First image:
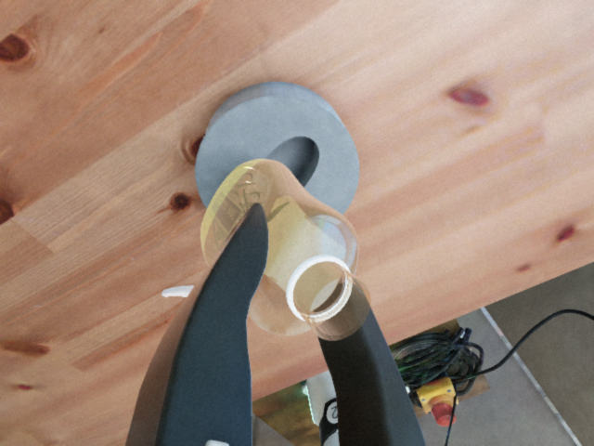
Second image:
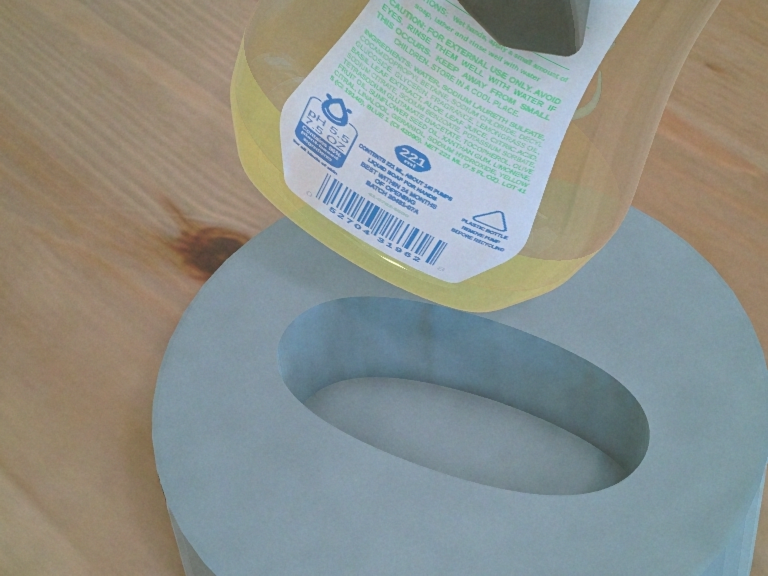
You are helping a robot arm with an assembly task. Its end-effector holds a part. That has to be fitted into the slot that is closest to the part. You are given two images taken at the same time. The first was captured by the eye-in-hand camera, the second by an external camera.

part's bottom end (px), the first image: (237, 207)
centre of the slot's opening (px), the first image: (279, 180)
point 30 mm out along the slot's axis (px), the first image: (280, 200)
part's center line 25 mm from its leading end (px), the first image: (246, 216)
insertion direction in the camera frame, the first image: [-0.08, -0.55, 0.83]
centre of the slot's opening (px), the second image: (458, 391)
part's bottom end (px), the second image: (390, 195)
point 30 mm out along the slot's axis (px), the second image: (453, 294)
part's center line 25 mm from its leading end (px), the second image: (428, 132)
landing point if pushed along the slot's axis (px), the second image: (398, 285)
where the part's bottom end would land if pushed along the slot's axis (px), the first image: (239, 188)
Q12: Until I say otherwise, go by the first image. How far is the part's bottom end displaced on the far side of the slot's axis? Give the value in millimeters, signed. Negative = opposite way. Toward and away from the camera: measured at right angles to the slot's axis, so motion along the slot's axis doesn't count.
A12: 7.4
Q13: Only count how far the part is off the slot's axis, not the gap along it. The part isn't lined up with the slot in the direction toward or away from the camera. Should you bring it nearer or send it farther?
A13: Nearer
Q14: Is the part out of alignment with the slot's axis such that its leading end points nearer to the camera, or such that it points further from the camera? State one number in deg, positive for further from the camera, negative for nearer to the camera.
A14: 18
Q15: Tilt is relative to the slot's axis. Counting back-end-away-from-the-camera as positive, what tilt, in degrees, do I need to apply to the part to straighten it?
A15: 18 degrees
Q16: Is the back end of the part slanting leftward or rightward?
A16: It slants rightward.
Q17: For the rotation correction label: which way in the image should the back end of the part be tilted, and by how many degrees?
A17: Left, 16°
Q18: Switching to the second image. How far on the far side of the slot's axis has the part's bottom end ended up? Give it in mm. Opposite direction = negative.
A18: 28.3
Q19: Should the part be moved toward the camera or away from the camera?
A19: toward the camera
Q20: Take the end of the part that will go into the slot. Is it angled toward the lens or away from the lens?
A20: Away from the lens
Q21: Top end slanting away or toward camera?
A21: toward
